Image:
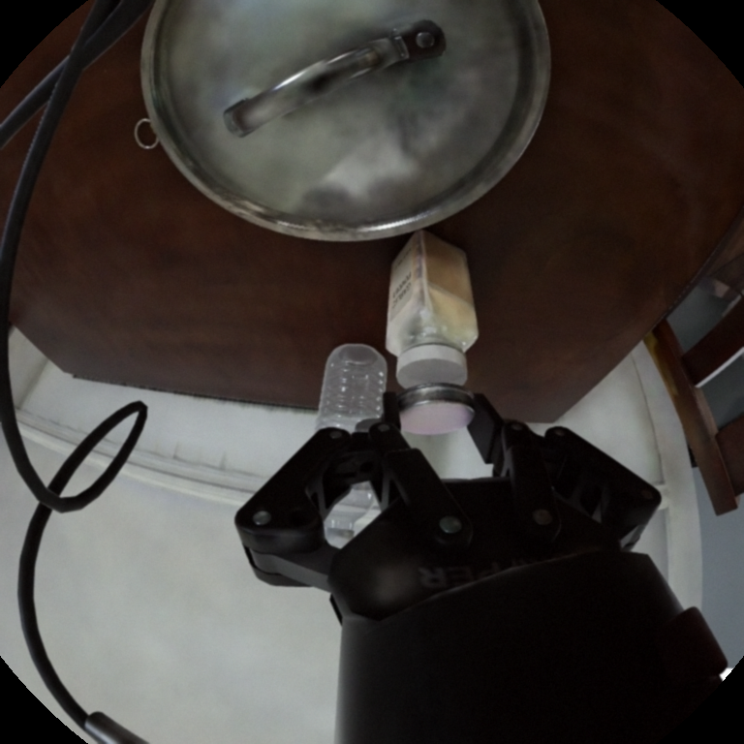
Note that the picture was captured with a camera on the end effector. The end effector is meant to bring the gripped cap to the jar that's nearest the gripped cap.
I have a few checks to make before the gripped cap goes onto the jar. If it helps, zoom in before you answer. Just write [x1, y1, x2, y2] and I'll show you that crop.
[360, 330, 490, 460]
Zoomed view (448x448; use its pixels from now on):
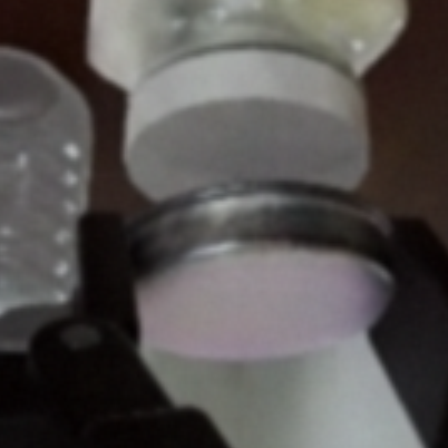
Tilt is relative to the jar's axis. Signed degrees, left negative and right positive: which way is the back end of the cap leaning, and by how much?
+3.0°
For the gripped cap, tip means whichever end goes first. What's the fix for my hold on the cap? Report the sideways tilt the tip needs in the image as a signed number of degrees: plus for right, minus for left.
3.0°
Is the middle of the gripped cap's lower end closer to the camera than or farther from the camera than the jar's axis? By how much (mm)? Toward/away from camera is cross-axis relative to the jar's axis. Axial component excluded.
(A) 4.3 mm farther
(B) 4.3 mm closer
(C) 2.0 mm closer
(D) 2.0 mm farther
A
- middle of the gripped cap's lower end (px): (251, 248)
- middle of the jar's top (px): (247, 166)
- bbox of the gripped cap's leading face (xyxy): [109, 178, 393, 304]
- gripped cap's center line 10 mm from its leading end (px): (255, 308)
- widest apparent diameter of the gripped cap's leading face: 286 px
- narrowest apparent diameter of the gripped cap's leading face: 125 px
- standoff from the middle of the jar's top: 12.3 mm
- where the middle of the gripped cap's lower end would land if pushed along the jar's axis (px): (251, 179)
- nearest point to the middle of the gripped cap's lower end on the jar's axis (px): (248, 236)
